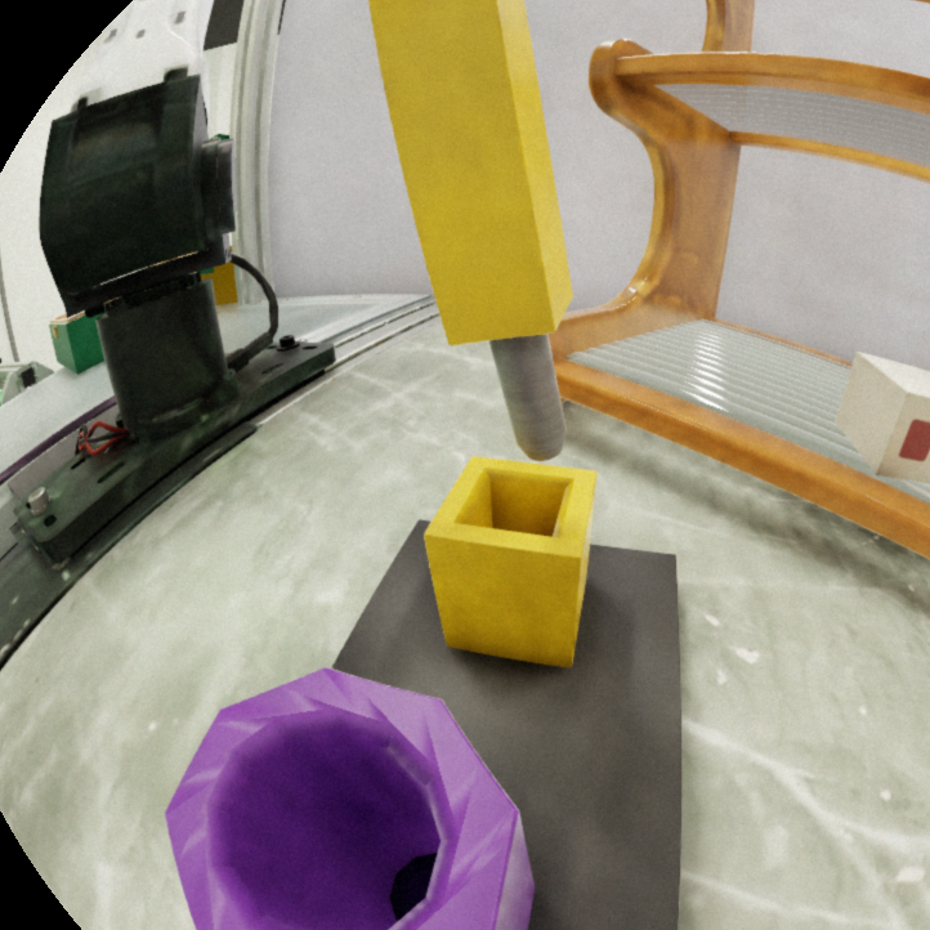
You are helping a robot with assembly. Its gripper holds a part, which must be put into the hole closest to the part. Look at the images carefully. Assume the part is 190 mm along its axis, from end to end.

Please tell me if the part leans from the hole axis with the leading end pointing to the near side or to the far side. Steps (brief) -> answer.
If it were straight, the part would be seen about 61° from end-on
It's seen about 56° from end-on
Its top leans 61 - 56 = 5° to the near side, so its leading end points to the far side
So: Far side

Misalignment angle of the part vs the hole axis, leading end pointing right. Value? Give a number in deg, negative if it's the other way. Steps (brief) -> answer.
Leading end at [545, 451]
50 mm back along its center line: [471, 113]
If it were straight, that would be at [566, 111]
The difference has a component of 92.0 px left
At about 8.25 px/mm, that's 92.0 / 8.25 = 11.2 mm
Its top leans asin(11.2 / 50) = 13° that way, so its leading end points right
So: 13

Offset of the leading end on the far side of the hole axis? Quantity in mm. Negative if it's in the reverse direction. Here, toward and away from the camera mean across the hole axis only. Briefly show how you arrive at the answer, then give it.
Leading end at [545, 451], hole at [518, 499]
Gap along the axis ≈ 11.9 mm
Pushed straight in, it lands at [543, 512]
Its miss has a component of 12.9 px to the near side
Scale that way ≈ 3.38 px/mm
Offset = 12.9 / 3.38 = 3.8 mm
So: -3.8

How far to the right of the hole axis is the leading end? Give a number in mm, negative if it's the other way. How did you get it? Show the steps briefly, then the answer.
Leading end at [545, 451], hole at [518, 499]
Gap along the axis ≈ 11.9 mm
Pushed straight in, it lands at [543, 512]
Its miss has a component of 25.2 px right
Scale that way ≈ 5.72 px/mm
Offset = 25.2 / 5.72 = 4.4 mm
So: 4.4
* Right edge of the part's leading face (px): [566, 447]
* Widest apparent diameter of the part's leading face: 43 px
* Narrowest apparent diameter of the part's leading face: 24 px
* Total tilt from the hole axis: 14°
